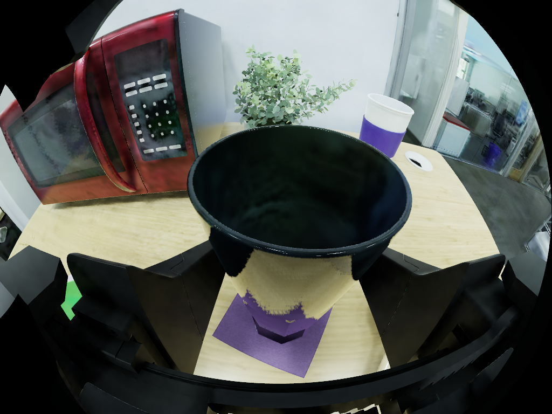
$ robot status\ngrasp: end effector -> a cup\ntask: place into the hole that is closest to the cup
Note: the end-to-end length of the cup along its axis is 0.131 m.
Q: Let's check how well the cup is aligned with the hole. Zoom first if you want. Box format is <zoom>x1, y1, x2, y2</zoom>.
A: <zoom>210, 60, 540, 390</zoom>
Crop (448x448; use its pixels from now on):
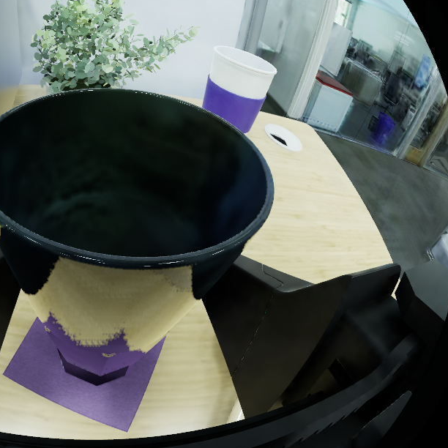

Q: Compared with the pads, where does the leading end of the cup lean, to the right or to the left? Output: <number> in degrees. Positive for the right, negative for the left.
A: +0.1

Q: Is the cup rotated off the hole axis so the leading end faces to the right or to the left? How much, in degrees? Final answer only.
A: Right, 0.5 deg

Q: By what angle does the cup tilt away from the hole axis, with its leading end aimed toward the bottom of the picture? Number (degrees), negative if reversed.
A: +5.9

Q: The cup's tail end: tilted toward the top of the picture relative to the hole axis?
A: Yes

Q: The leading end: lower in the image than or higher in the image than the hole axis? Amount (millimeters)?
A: 0.0 mm
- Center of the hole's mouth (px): (98, 343)
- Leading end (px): (101, 334)
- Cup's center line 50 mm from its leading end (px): (106, 297)
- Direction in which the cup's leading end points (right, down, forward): [-0.02, 0.74, 0.67]
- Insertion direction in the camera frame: [-0.03, 0.67, 0.74]

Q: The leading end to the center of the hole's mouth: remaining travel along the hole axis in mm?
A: Unclear when looking along the axis: roughly 20 to 41 mm. A look from the side would settle it.
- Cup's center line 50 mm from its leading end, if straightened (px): (108, 307)
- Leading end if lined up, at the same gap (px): (100, 334)
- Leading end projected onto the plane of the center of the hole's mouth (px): (98, 343)
